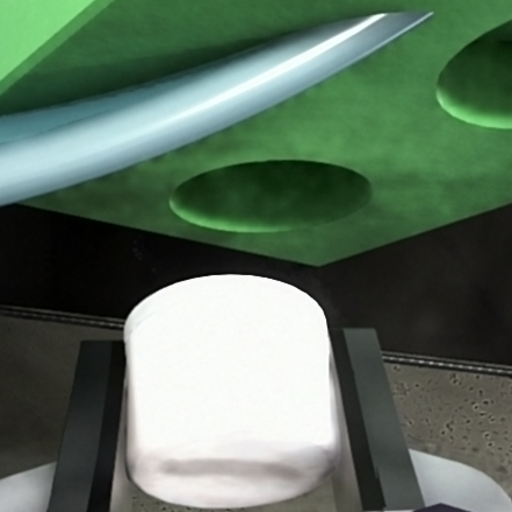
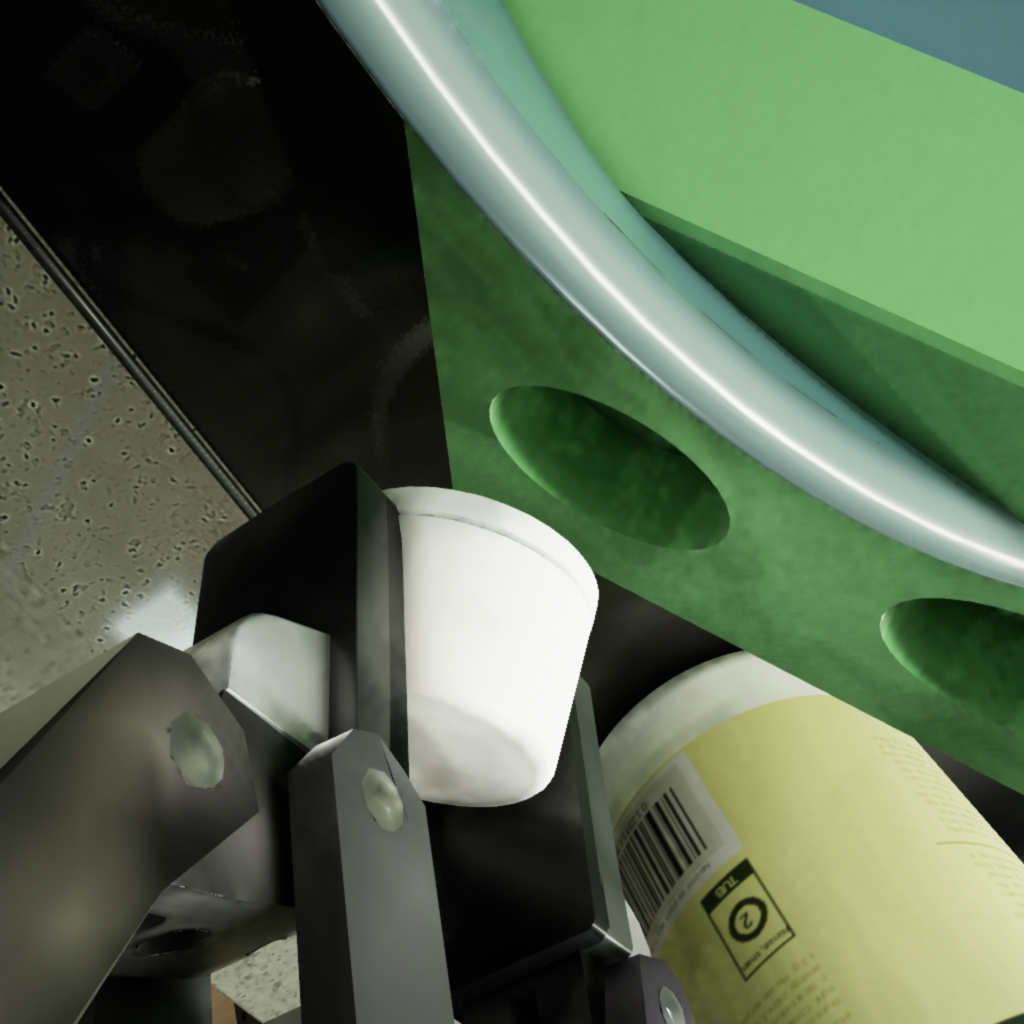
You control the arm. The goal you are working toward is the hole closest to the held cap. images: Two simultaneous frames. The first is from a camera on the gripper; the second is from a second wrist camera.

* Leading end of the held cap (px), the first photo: [225, 330]
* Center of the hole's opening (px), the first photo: [271, 200]
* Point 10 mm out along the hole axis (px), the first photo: [275, 260]
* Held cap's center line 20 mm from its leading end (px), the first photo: [232, 455]
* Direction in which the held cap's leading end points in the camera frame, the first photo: [-0.05, -0.78, 0.62]
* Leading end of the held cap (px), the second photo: [465, 568]
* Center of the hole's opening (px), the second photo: [606, 472]
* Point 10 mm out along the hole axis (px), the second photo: [566, 539]
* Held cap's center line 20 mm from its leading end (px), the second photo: [412, 726]
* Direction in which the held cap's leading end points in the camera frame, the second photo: [0.26, -0.80, 0.54]
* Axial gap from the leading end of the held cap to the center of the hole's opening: 20.1 mm
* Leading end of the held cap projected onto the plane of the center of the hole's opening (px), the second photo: [550, 428]
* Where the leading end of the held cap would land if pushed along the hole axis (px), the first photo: [219, 208]
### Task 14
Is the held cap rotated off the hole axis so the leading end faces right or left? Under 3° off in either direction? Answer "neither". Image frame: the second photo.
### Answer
Left
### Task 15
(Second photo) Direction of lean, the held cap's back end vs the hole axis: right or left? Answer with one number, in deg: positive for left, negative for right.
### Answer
-12
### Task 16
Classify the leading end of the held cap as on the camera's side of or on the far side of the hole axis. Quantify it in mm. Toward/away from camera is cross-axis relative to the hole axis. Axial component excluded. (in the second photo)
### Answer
Camera's side, 2.9 mm
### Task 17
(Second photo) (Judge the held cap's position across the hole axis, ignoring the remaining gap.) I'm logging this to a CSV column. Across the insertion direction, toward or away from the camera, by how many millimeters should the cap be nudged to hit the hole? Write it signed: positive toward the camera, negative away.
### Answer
-2.9
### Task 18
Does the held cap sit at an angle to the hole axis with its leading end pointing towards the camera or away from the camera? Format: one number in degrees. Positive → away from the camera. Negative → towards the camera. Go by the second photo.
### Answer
14
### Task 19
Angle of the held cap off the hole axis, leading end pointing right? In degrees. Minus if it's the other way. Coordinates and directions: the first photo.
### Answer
-1
